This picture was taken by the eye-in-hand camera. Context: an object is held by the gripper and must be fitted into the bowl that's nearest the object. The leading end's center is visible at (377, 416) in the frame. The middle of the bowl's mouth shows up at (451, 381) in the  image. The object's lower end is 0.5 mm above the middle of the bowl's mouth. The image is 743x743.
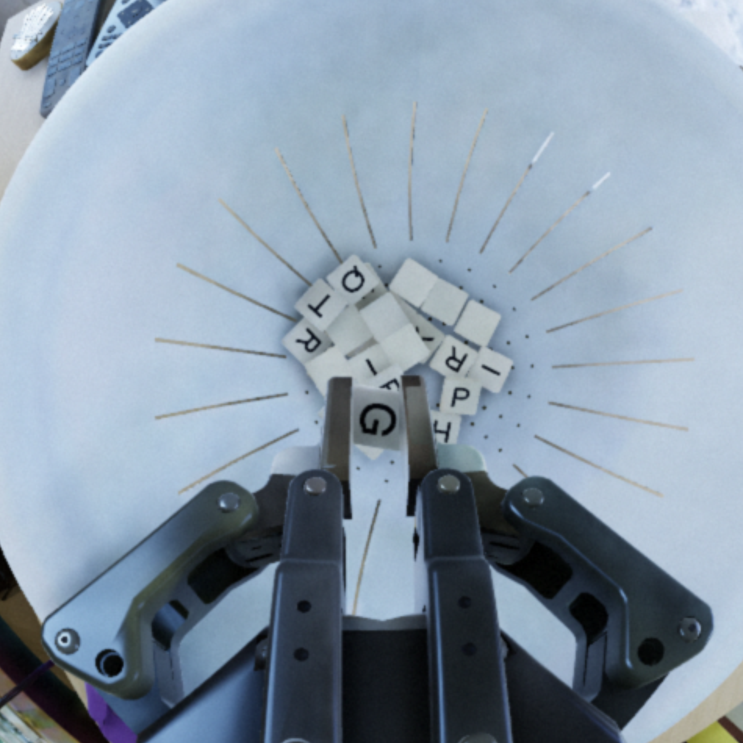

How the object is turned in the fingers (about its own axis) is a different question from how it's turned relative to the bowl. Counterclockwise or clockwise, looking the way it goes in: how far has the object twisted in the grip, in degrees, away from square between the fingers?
clockwise, 11 degrees

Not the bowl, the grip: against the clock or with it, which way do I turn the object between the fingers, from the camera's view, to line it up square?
against

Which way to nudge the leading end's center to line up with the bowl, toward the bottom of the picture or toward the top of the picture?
up

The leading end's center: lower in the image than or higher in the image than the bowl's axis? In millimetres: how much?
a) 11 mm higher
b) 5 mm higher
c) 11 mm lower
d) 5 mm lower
c

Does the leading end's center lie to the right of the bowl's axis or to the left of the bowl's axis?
left

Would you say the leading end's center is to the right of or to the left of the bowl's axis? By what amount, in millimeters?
25 mm left

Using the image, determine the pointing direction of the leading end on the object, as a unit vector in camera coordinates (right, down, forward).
[0.01, 0.13, 0.99]

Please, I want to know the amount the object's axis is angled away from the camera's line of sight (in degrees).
10

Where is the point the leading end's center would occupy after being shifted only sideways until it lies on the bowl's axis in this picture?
(452, 381)

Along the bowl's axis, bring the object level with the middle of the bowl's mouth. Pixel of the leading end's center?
(377, 416)
